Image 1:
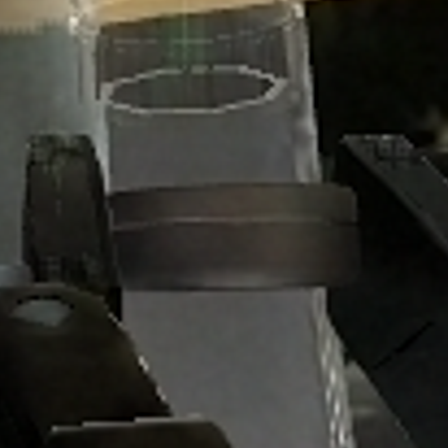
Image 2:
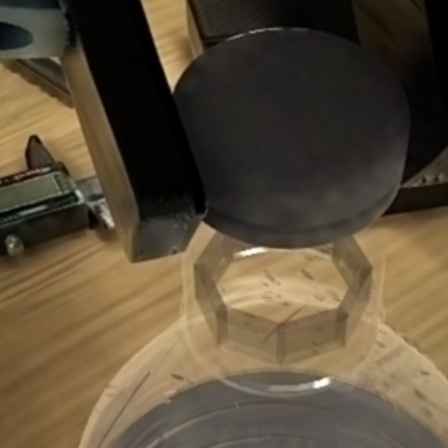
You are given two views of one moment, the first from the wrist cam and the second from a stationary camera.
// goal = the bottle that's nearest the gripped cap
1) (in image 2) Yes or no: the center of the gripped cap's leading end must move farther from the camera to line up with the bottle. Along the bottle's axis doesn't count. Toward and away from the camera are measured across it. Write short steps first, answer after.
Image 2: leading end at [284, 162], bottle at [282, 266]
Image 1: leading end at [222, 193], bottle at [190, 91]
Let g be the gap along the axis, d the offset away from image 2's camera, and s the offset to the right in image 2
s ≈ 0.0 mm
In image 2 it looks 11.7 mm out along the axis: 0.71 g + 0.71 d = 11.7
In image 1 it looks 10.6 mm out along the axis: 0.97 g - 0.21 d + 0.13 s = 10.6
Solving: g = 11.9 mm, d = 4.6 mm
Answer: No
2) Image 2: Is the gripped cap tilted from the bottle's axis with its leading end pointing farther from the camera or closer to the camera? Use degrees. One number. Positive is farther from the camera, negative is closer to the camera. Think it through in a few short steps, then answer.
If it were straight, the gripped cap would be seen about 51° from end-on
It's seen about 45° from end-on
Its tail end leans 51 - 45 = 6° closer to the camera, so its leading end points farther from the camera
Answer: 6
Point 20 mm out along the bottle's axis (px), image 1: [206, 279]
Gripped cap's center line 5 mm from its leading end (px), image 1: [226, 243]
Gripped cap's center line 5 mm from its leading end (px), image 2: [287, 130]
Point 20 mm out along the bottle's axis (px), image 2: [285, 131]
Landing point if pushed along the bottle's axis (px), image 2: [283, 239]
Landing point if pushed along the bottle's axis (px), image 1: [212, 81]
